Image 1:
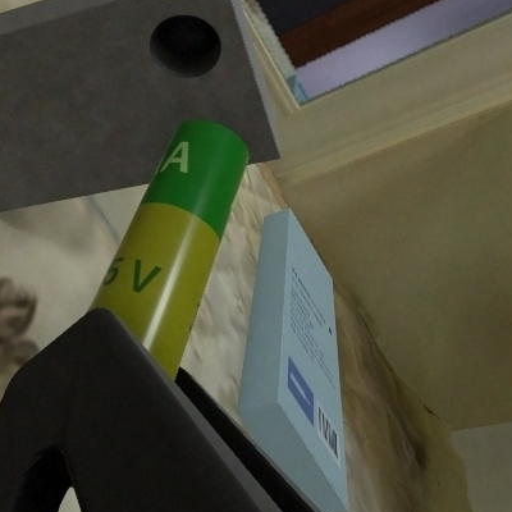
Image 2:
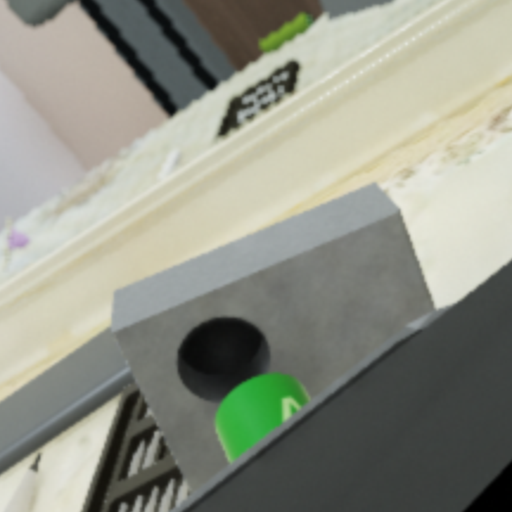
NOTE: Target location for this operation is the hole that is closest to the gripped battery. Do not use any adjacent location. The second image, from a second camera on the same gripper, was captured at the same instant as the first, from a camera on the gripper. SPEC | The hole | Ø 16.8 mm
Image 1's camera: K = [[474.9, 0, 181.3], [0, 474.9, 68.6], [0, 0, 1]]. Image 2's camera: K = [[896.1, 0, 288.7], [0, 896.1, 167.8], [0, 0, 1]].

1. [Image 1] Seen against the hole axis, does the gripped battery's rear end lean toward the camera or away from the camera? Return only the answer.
Away
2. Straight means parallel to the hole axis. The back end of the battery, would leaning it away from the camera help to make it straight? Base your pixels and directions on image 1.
No
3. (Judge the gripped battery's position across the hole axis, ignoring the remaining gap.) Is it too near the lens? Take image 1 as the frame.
No
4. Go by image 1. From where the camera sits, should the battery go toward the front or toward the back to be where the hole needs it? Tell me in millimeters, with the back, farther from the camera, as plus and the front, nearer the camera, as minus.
-1.9 mm
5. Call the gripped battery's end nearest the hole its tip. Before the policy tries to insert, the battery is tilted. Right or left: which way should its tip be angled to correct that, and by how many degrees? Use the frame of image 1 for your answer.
Left, 14 degrees
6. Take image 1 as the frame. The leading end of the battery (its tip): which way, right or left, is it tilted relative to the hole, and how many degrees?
Right, 14°
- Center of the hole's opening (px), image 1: (185, 47)
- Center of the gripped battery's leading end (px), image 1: (213, 140)
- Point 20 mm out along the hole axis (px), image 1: (176, 96)
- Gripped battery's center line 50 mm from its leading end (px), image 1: (74, 480)
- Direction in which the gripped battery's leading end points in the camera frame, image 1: [0.36, -0.66, 0.67]
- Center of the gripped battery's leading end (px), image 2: (257, 403)
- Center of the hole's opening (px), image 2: (224, 360)
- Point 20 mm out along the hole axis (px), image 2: (235, 418)
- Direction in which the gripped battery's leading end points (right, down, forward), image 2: [-0.37, -0.48, 0.79]
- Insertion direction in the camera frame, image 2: [-0.16, -0.26, 0.95]
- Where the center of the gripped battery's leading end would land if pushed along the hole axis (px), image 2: (236, 318)
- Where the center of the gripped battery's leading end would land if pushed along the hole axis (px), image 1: (218, 58)
